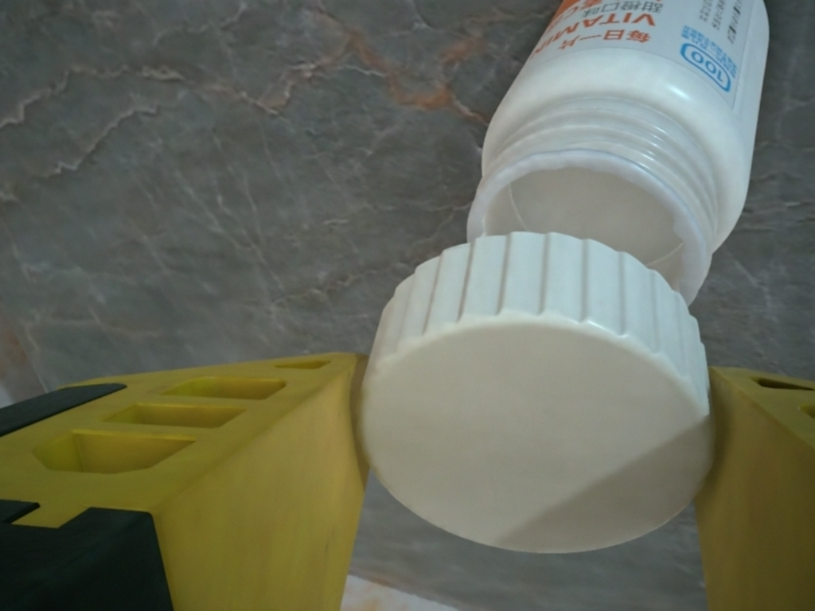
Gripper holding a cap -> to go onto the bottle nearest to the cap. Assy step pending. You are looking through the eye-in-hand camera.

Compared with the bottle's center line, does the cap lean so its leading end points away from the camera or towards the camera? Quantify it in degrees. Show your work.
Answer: Leading end at (534, 364)
10 mm back along its center line: (530, 421)
If it were straight, that would be at (514, 421)
The difference has a component of 4.5 px towards the camera
At about 5.17 px/mm, that's 4.5 / 5.17 = 0.9 mm
Its back end leans asin(0.9 / 10) = 5° that way, so its leading end points away from the camera
Final answer: Away, 5 degrees
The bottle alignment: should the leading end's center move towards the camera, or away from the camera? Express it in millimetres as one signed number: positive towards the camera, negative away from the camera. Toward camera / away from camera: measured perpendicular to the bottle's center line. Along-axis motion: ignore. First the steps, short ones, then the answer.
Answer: Leading end at (534, 364), bottle at (578, 258)
Gap along the axis ≈ 23.6 mm
Pushed straight on, it lands at (573, 255)
Its miss has a component of 1.0 px towards the camera
Scale that way ≈ 5.2 px/mm
Offset = 1.0 / 5.2 = 0.2 mm
Final answer: -0.2
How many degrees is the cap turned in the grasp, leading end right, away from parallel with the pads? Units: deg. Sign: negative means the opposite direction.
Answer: 2
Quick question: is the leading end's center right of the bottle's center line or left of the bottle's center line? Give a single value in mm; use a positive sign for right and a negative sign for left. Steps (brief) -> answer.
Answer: Leading end at (534, 364), bottle at (578, 258)
Gap along the axis ≈ 23.6 mm
Pushed straight on, it lands at (573, 255)
Its miss has a component of 5.6 px left
Scale that way ≈ 6.79 px/mm
Offset = 5.6 / 6.79 = 0.8 mm
Final answer: -0.8
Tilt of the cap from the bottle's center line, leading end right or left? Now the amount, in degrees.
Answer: Left, 10 degrees
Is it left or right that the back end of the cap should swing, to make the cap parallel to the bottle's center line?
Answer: Left
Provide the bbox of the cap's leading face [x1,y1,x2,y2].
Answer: [377, 231, 704, 469]
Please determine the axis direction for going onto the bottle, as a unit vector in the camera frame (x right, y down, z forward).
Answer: [0.35, -0.64, 0.68]
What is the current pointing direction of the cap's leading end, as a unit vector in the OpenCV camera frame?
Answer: [0.17, -0.63, 0.76]
